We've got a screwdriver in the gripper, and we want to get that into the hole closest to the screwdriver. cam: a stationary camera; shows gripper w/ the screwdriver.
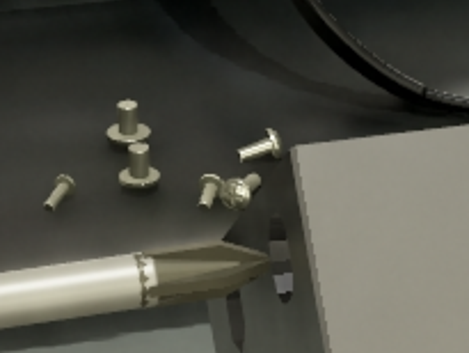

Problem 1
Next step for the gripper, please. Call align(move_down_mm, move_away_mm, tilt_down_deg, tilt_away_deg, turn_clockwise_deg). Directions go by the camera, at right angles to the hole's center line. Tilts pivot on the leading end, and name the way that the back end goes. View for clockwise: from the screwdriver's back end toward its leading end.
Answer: align(-0.1, 0.2, -1, -1, 0)
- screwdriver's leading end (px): (268,261)
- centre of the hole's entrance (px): (280,258)
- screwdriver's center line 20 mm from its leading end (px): (76,289)
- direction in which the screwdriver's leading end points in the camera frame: [0.96, -0.14, 0.24]
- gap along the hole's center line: 1 mm
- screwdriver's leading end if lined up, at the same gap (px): (268,260)
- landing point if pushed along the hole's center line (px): (281,260)
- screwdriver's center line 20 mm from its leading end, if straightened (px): (76,286)
